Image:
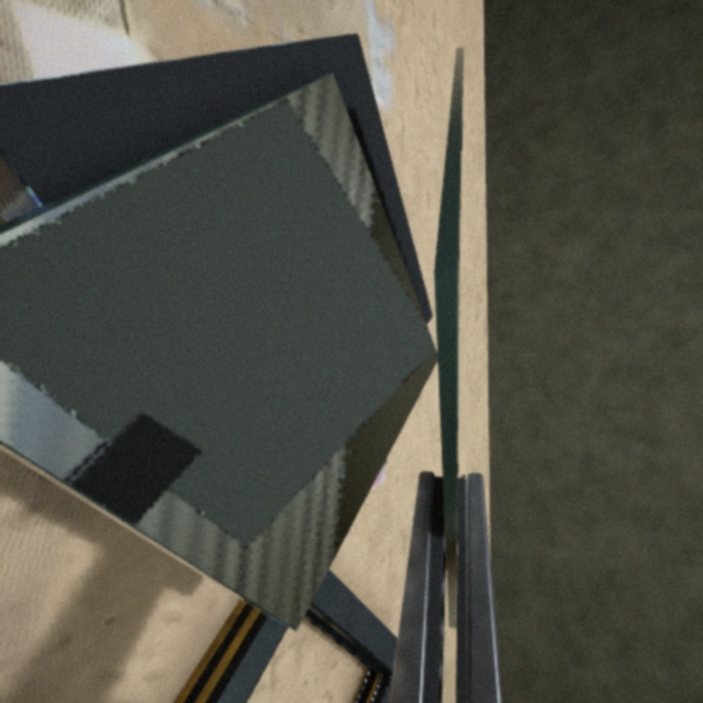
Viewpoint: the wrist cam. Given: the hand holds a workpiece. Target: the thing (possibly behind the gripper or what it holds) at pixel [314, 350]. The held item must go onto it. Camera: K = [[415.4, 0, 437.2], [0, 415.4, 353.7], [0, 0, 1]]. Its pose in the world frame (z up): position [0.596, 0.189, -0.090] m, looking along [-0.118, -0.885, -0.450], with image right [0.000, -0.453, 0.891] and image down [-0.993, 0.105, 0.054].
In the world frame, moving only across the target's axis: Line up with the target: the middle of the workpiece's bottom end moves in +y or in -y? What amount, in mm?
21 mm +y

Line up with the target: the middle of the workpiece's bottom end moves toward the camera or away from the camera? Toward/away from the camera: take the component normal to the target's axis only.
toward

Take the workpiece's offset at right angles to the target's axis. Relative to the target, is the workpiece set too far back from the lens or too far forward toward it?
Too far back from the lens, 20 mm.

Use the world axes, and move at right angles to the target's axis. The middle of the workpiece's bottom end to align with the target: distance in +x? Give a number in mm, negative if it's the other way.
-7

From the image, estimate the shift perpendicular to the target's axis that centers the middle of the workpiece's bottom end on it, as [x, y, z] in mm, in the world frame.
[-7.2, 20.7, 0.0]

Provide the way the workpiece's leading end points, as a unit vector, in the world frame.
[0.01, 0.40, -0.92]

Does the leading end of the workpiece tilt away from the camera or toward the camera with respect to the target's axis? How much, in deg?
24° toward

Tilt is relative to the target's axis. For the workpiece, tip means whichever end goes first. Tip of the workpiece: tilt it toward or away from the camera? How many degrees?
Away, 24°

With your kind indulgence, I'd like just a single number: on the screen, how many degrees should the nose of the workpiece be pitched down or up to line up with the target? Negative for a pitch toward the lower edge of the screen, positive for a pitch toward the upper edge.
+2°

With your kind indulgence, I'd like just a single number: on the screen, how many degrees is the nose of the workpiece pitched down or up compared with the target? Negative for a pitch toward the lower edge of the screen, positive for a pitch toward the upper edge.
-2°

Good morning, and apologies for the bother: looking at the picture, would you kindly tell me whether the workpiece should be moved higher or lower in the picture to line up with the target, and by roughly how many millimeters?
Lower, by 9 mm

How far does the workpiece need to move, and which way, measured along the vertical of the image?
9 mm toward the bottom
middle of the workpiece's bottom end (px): (452, 334)
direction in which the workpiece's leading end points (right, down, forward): [-1.00, -0.01, 0.06]
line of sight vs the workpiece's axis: 89°
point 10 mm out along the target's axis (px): (334, 352)
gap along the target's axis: 51 mm
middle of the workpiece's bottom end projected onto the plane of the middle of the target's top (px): (347, 330)
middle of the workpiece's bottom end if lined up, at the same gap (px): (427, 358)
